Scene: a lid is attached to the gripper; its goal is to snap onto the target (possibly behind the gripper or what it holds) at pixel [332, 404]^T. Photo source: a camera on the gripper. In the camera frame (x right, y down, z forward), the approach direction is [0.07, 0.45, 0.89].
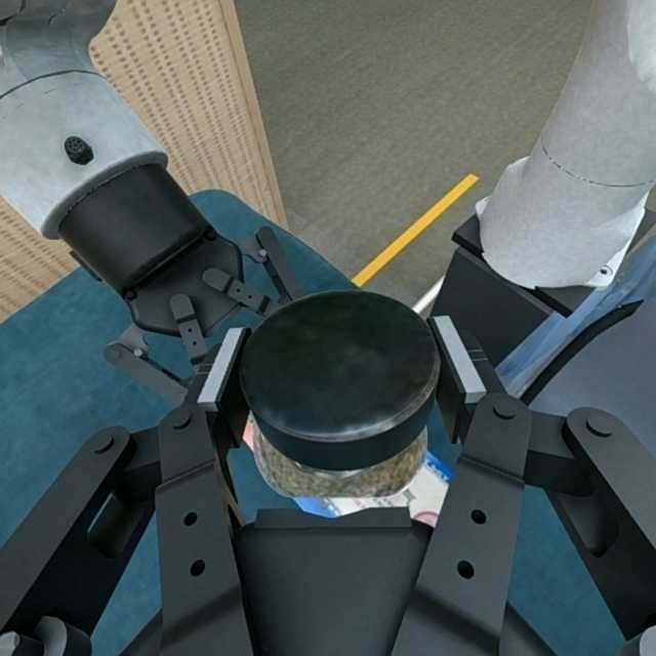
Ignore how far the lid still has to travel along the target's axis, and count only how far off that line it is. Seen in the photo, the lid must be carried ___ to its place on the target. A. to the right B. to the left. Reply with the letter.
B
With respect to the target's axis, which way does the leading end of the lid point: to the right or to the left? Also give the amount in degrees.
3° right
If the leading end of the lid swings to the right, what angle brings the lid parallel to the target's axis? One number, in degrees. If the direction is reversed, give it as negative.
-3
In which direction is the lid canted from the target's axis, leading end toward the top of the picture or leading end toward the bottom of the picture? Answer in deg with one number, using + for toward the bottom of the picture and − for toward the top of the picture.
21
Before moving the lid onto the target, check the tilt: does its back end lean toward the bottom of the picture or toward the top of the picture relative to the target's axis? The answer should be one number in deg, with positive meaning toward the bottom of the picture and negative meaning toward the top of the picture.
-21
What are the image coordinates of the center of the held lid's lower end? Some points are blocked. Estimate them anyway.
[341, 385]
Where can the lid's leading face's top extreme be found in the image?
[342, 325]
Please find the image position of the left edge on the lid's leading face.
[255, 390]
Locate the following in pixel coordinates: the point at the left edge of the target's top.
[264, 405]
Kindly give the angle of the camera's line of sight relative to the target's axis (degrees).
15
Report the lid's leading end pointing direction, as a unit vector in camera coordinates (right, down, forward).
[0.11, 0.73, 0.67]
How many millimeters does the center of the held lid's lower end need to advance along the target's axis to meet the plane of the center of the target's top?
Unclear from nearly end-on: probably 20 to 36 mm. A look from the side would settle it.
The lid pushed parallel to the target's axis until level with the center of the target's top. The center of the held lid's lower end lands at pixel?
[343, 401]
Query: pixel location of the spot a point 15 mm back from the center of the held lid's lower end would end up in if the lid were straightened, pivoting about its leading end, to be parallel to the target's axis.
[340, 372]
